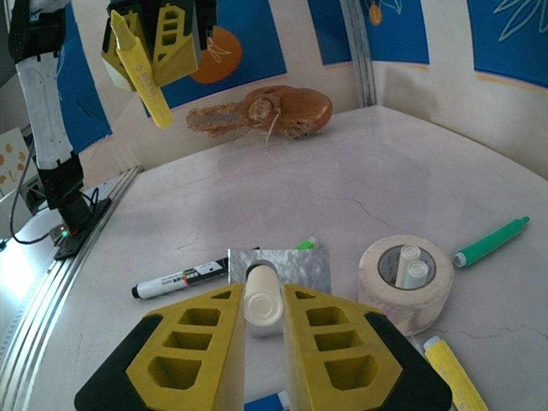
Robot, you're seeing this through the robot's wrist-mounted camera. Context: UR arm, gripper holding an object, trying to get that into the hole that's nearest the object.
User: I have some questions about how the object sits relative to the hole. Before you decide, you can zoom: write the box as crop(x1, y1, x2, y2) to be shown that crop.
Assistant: crop(200, 220, 310, 330)
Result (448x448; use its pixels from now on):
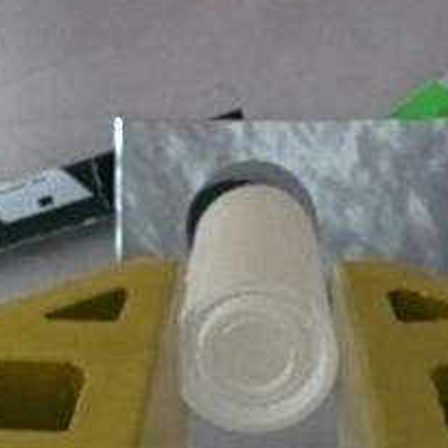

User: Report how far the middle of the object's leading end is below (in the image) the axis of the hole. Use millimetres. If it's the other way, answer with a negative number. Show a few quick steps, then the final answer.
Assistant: Leading end at (255, 243), hole at (253, 226)
Gap along the axis ≈ 2.8 mm
Pushed straight in, it lands at (253, 244)
Its miss has a component of 18.1 px toward the bottom of the picture
Scale that way ≈ 7.67 px/mm
Offset = 18.1 / 7.67 = 2.4 mm
Final answer: +2.4

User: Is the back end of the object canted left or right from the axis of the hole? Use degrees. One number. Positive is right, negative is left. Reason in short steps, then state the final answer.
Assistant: Leading end at (255, 243)
30 mm back along its center line: (254, 320)
If it were straight, that would be at (293, 229)
The difference has a component of 36.7 px left
At about 10.22 px/mm, that's 36.7 / 10.22 = 3.6 mm
Its back end leans asin(3.6 / 30) = 7° that way, so its leading end points right
Final answer: -7

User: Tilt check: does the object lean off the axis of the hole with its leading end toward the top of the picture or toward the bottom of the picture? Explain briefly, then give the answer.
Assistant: Leading end at (255, 243)
30 mm back along its center line: (254, 320)
If it were straight, that would be at (293, 229)
The difference has a component of 91.1 px toward the bottom of the picture
At about 10.09 px/mm, that's 91.1 / 10.09 = 9.0 mm
Its back end leans asin(9.0 / 30) = 17° that way, so its leading end points toward the top of the picture
Final answer: Up
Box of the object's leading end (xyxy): [195, 184, 315, 298]
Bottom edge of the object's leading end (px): (255, 300)
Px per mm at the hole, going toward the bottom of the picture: 7.7
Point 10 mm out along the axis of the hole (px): (263, 220)
